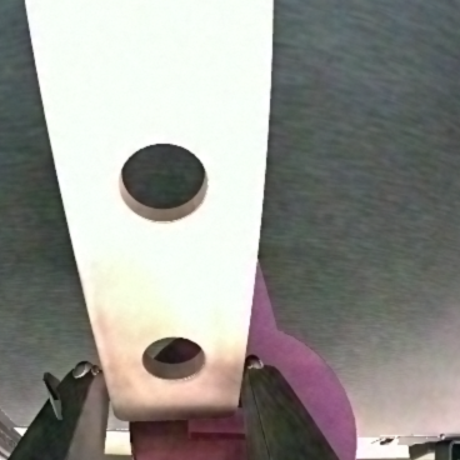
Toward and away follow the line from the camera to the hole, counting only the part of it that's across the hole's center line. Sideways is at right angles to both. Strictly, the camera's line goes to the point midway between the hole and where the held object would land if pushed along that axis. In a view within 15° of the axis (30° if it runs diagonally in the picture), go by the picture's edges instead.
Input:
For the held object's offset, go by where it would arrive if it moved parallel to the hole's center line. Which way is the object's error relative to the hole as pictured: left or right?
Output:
Left

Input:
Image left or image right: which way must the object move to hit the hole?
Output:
Image right

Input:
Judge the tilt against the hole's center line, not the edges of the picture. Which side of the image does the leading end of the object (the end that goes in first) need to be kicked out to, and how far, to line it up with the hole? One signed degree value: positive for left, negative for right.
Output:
12°

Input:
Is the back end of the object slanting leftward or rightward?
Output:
It slants leftward.

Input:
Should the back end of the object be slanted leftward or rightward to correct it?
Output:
It should be slanted rightward.

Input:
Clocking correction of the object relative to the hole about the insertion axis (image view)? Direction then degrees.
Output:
CW 2 deg

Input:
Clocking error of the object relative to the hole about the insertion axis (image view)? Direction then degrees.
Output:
CCW 2 deg

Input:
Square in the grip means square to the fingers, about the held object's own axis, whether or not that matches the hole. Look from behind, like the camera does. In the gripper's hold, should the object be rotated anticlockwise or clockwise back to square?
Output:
It should be rotated clockwise by 2 degrees.

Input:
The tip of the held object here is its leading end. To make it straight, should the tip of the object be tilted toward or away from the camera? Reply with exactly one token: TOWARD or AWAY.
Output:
AWAY

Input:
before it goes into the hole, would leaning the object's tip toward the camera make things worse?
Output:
yes
